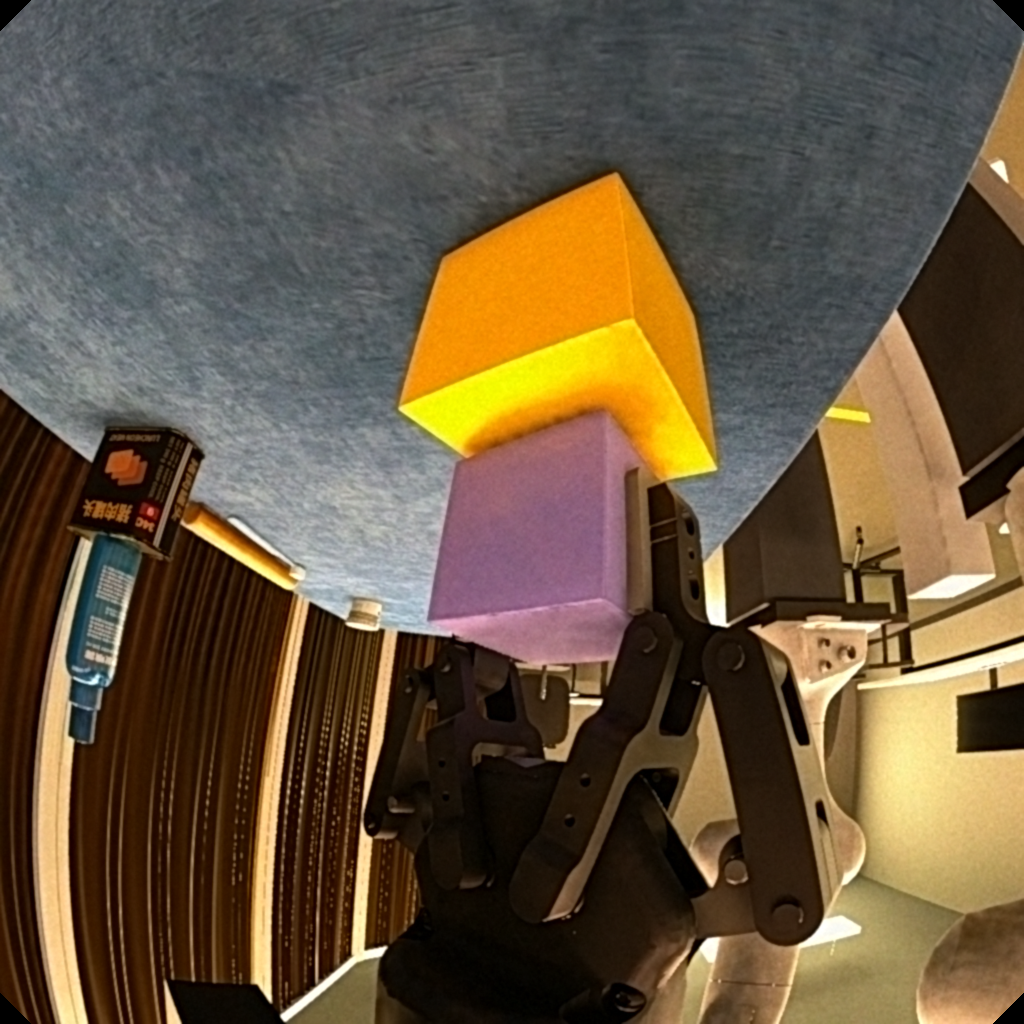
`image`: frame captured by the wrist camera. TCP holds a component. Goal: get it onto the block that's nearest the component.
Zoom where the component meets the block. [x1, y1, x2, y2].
[250, 200, 840, 790]
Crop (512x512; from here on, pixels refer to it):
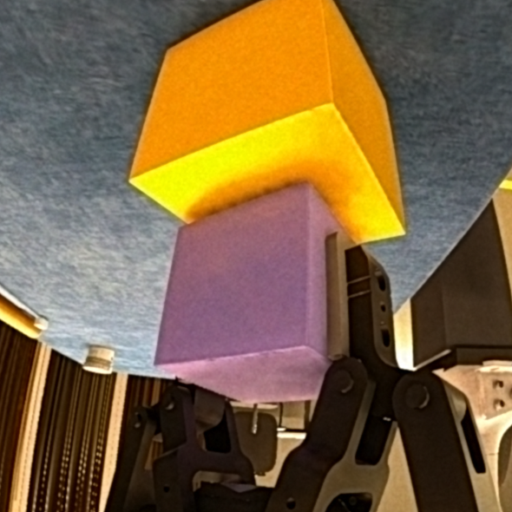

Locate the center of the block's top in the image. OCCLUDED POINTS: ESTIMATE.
(277, 207)

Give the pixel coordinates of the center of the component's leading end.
(277, 243)

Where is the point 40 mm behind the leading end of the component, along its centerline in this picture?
(271, 352)

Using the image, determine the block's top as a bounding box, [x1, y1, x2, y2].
[127, 102, 406, 265]

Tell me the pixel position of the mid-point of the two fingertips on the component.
(275, 282)

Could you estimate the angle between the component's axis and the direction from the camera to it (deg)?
57 degrees

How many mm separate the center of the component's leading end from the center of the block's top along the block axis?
5.7 mm

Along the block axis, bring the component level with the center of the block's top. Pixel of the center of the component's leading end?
(278, 229)

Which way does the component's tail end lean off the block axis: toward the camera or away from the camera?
toward

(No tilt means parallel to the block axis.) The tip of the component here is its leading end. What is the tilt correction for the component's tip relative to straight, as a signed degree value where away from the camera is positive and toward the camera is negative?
-6°

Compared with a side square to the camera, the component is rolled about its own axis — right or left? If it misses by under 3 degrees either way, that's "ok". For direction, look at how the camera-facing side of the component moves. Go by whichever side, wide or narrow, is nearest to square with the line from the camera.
left

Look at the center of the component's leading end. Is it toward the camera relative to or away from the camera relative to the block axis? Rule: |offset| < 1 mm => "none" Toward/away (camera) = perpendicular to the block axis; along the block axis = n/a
away

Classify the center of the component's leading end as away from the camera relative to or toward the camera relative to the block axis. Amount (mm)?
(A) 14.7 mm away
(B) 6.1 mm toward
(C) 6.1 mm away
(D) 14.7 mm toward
A

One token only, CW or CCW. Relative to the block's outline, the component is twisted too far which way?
CCW

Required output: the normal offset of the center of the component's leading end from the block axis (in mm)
14.7 mm

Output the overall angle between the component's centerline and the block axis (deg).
6 degrees
